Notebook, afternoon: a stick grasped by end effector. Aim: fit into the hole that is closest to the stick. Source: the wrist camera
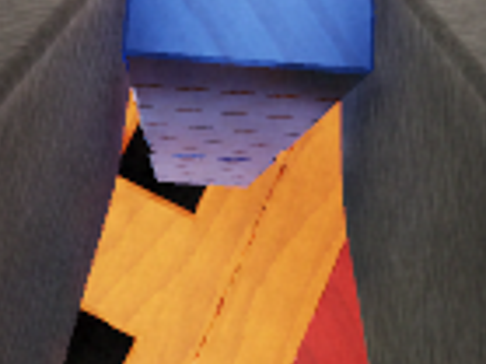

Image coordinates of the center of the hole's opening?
(173, 149)

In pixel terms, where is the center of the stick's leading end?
(206, 136)

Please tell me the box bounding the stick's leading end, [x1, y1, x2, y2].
[155, 85, 254, 187]

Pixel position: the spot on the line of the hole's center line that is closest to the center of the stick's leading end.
(148, 126)

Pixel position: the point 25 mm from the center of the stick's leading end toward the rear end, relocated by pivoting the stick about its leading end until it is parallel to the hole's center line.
(177, 104)

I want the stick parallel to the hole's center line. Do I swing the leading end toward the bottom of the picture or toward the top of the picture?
down

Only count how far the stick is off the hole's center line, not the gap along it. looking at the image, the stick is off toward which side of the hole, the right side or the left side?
the right side

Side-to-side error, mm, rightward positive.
9 mm

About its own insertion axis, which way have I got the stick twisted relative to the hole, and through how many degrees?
Counterclockwise, through 22 degrees.

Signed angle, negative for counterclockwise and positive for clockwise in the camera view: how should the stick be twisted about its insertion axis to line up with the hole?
22°

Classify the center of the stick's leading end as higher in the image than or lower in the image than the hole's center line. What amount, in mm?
2 mm lower

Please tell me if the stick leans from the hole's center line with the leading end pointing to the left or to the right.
left
